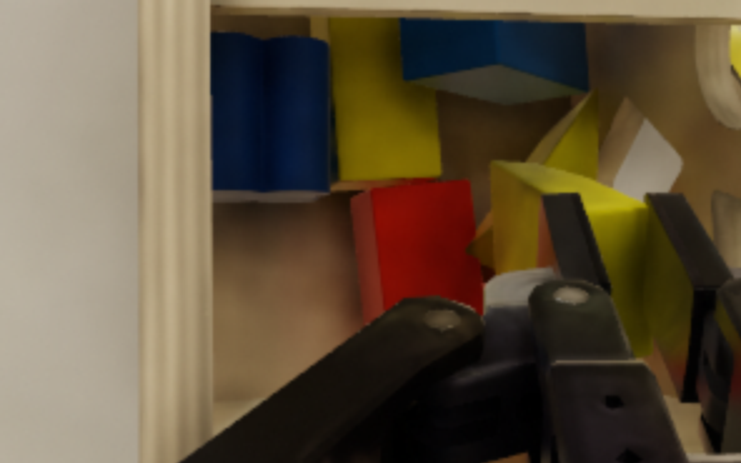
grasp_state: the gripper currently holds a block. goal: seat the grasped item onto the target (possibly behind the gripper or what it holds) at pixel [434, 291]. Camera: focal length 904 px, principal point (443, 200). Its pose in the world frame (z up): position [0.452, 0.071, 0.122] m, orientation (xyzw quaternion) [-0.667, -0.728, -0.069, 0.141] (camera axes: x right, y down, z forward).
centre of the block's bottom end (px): (517, 215)
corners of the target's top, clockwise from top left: (370, 187), (471, 177), (497, 393), (395, 411)
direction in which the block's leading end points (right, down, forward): [-0.24, -0.20, 0.95]
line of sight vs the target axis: 17°
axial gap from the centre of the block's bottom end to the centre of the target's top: 27.3 mm
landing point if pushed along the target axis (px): (480, 222)
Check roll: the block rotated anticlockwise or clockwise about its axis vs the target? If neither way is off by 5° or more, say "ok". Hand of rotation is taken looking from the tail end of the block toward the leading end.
ok
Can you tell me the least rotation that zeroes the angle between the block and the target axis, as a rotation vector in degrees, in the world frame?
[-1, -16, 0]
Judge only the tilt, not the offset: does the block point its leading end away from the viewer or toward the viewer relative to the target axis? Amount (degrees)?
away, 4°
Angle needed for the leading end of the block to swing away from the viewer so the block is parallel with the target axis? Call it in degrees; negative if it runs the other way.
-4
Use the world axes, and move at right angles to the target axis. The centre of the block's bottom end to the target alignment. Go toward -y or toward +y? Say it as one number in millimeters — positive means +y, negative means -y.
-11.7
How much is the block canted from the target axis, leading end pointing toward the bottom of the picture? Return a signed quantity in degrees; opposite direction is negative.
-16
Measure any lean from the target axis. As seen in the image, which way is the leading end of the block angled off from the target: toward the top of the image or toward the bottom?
top
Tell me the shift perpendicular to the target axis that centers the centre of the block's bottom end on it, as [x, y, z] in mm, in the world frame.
[19.7, -11.7, 0.0]
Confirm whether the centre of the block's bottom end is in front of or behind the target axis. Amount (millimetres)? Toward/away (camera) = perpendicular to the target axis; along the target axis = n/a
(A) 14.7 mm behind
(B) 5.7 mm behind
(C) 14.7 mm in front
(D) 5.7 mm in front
A
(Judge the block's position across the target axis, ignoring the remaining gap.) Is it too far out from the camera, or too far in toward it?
Too far out from the camera, 14.7 mm.
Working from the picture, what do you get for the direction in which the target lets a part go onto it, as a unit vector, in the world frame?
[0.00, 0.00, -1.00]
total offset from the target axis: 22.9 mm
